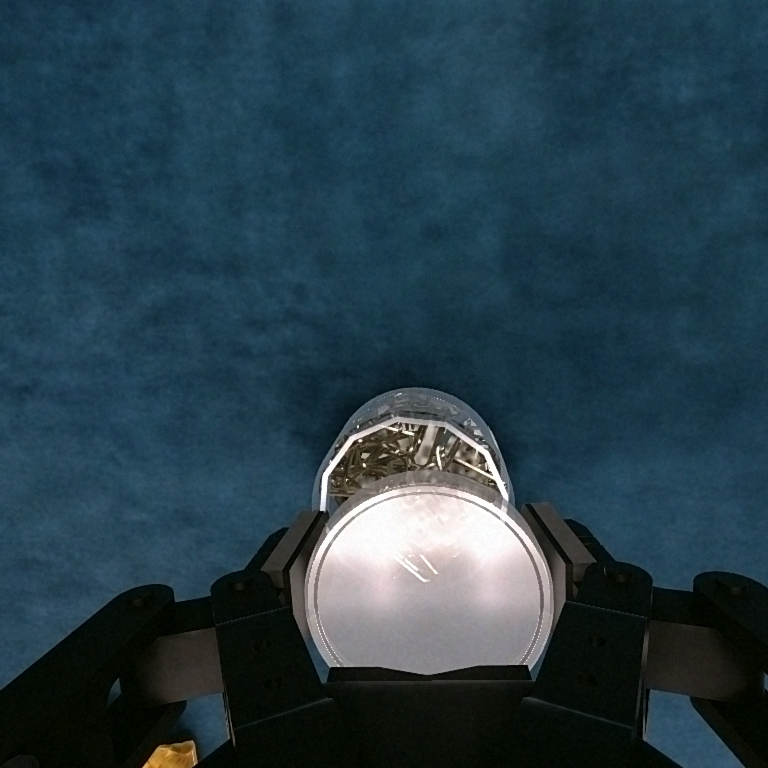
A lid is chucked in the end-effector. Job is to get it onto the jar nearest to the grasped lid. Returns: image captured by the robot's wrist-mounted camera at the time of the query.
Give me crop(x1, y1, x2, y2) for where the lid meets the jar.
crop(160, 300, 570, 710)
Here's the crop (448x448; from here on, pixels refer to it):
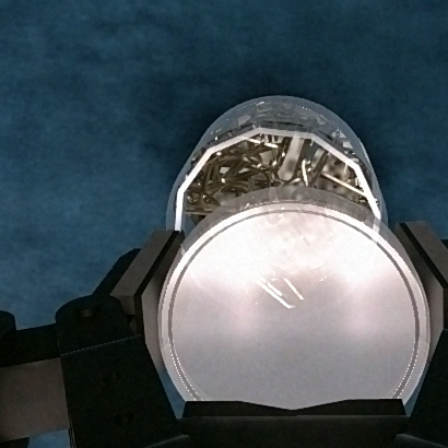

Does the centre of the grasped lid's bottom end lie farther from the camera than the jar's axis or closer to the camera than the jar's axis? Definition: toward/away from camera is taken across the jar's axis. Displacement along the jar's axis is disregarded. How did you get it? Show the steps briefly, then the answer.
Leading end at (291, 310), jar at (275, 228)
Gap along the axis ≈ 14.9 mm
Pushed straight on, it lands at (292, 278)
Its miss has a component of 49.3 px farther from the camera
Scale that way ≈ 3.81 px/mm
Offset = 49.3 / 3.81 = 12.9 mm
Answer: Farther

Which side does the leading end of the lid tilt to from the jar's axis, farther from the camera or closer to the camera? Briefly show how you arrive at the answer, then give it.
Leading end at (291, 310)
10 mm back along its center line: (291, 333)
If it were straight, that would be at (291, 336)
The difference has a component of 2.4 px closer to the camera
At about 4.41 px/mm, that's 2.4 / 4.41 = 0.5 mm
Its back end leans asin(0.5 / 10) = 3° that way, so its leading end points farther from the camera
Answer: Farther

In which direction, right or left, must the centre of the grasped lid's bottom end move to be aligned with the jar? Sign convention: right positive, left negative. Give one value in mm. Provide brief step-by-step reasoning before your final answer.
Leading end at (291, 310), jar at (275, 228)
Gap along the axis ≈ 14.9 mm
Pushed straight on, it lands at (292, 278)
Its miss has a component of 19.0 px right
Scale that way ≈ 4.08 px/mm
Offset = 19.0 / 4.08 = 4.7 mm
Answer: -4.7
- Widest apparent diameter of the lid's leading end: 257 px
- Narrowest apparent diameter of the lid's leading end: 241 px
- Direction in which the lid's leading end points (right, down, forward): [0.07, -0.12, 0.99]
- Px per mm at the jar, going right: 4.1
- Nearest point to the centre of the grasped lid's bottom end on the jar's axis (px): (273, 255)
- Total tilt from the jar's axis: 3 deg
